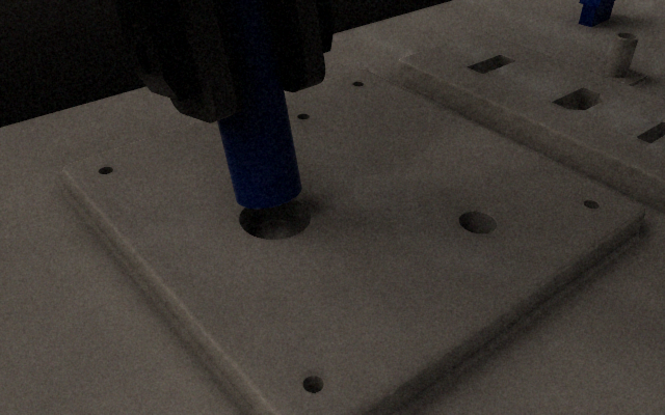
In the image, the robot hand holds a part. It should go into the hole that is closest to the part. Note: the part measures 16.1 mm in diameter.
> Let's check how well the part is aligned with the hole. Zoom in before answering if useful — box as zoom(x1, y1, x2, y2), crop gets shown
zoom(60, 0, 470, 410)
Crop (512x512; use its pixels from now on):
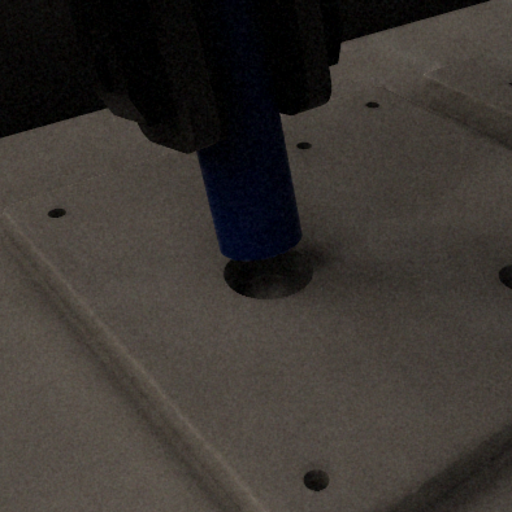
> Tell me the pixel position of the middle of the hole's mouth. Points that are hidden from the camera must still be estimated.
(268, 271)
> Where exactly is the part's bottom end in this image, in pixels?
(261, 243)
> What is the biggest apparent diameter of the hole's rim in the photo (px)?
88 px
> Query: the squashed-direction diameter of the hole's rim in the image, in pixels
52 px
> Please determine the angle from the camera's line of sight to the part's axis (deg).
66.8°
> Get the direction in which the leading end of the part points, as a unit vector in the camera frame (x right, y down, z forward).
[0.15, 0.89, 0.43]
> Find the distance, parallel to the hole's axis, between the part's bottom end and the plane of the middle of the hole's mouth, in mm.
5.7 mm
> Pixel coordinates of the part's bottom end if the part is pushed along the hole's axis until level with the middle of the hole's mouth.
(262, 267)
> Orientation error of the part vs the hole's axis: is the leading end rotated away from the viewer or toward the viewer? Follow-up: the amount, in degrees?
toward, 11.2°
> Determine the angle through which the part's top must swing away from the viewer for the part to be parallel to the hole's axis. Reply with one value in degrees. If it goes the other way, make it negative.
-11.2
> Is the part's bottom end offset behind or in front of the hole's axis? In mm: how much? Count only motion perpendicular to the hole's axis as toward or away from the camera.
behind, 1.4 mm
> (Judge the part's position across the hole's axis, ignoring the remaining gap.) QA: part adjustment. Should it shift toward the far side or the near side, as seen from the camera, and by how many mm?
Near side, 1.4 mm
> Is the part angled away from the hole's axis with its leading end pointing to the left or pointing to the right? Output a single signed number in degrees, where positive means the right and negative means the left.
8.5
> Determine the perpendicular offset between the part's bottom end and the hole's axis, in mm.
1.8 mm
